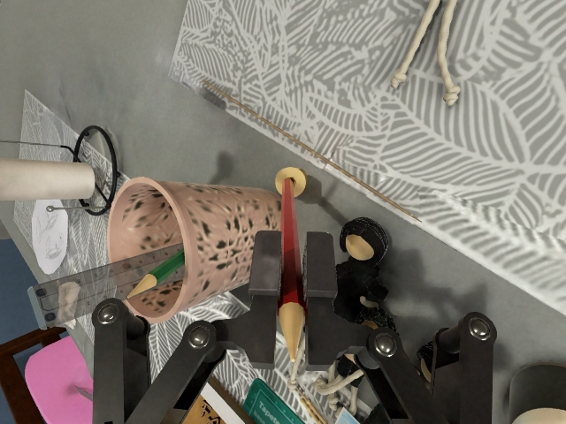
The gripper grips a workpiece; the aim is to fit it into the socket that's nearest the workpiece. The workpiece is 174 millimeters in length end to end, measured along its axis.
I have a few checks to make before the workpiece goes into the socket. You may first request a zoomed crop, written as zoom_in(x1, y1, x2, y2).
zoom_in(240, 120, 340, 220)
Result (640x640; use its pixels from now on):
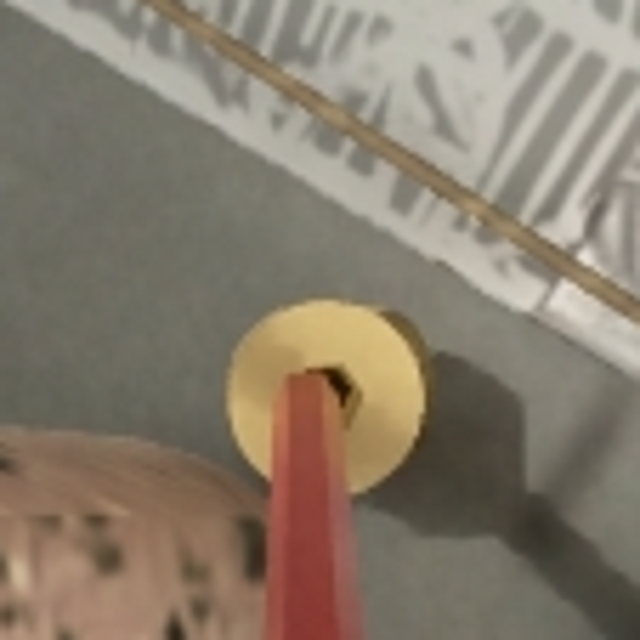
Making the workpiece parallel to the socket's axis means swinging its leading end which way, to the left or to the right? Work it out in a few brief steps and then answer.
Leading end at (306, 398)
50 mm back along its center line: (310, 517)
If it were straight, that would be at (331, 418)
The difference has a component of 20.5 px to the left
At about 11.24 px/mm, that's 20.5 / 11.24 = 1.8 mm
Its back end leans asin(1.8 / 50) = 2° that way, so its leading end points to the right
Final answer: left
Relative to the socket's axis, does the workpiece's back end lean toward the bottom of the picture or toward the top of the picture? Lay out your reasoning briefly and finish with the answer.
Leading end at (306, 398)
50 mm back along its center line: (310, 517)
If it were straight, that would be at (331, 418)
The difference has a component of 99.4 px toward the bottom of the picture
At about 11.24 px/mm, that's 99.4 / 11.24 = 8.8 mm
Its back end leans asin(8.8 / 50) = 10° that way, so its leading end points toward the top of the picture
Final answer: down
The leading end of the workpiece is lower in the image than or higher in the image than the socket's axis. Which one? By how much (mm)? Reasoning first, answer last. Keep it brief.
Leading end at (306, 398), socket at (326, 399)
Gap along the axis ≈ 2.7 mm
Pushed straight in, it lands at (305, 397)
Its miss has a component of 2.4 px toward the top of the picture
Scale that way ≈ 8.83 px/mm
Offset = 2.4 / 8.83 = 0.3 mm
Final answer: 0.3 mm higher
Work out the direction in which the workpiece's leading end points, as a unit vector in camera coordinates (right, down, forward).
[0.01, -0.30, 0.95]
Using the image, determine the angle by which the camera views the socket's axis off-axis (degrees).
4
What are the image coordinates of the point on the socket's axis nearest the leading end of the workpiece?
(327, 400)
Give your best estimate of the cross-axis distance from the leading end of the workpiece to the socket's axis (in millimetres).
2.4
